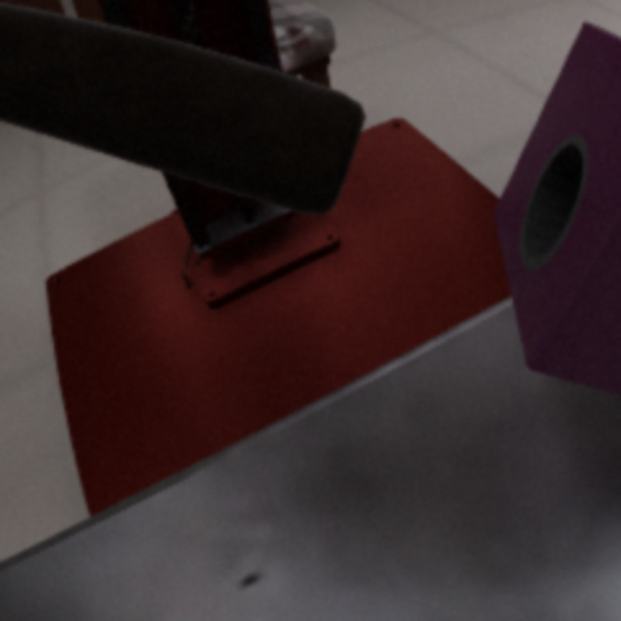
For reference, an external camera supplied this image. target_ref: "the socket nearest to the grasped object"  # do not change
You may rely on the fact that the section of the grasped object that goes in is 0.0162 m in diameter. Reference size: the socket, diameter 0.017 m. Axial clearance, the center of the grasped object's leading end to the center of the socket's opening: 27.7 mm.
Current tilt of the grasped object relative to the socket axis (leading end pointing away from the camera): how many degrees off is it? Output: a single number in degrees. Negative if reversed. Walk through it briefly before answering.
Leading end at (350, 161)
30 mm back along its center line: (131, 95)
If it were straight, that would be at (133, 95)
The difference has a component of 2.0 px towards the camera
At about 2.86 px/mm, that's 2.0 / 2.86 = 0.7 mm
Its back end leans asin(0.7 / 30) = 1° that way, so its leading end points away from the camera
=> +1

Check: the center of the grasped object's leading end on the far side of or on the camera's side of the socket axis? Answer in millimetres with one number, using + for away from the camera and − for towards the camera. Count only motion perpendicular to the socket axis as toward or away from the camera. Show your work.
Leading end at (350, 161), socket at (551, 201)
Gap along the axis ≈ 27.7 mm
Pushed straight in, it lands at (549, 232)
Its miss has a component of 9.1 px towards the camera
Scale that way ≈ 2.52 px/mm
Offset = 9.1 / 2.52 = 3.6 mm
=> -3.6

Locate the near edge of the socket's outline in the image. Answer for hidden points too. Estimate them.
(573, 208)

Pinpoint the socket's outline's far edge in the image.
(533, 196)

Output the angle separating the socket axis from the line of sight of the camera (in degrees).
70

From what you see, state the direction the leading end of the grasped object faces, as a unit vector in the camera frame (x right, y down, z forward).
[0.93, 0.29, 0.24]
